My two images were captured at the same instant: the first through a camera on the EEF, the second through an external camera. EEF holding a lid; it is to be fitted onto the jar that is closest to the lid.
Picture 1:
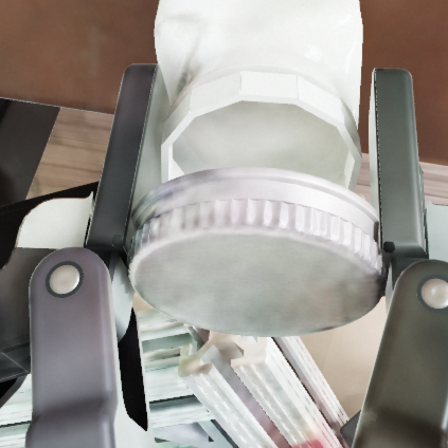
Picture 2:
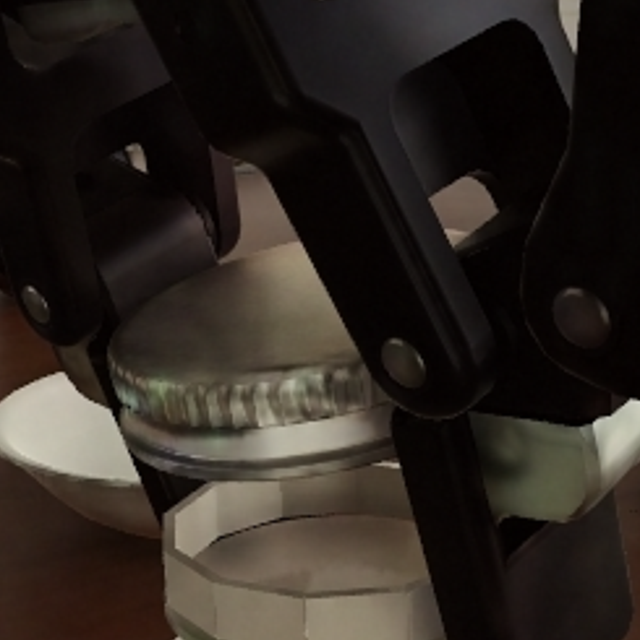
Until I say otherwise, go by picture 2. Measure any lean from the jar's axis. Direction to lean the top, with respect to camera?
Away from the camera.

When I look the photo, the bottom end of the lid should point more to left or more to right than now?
left

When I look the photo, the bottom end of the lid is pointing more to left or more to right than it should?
right
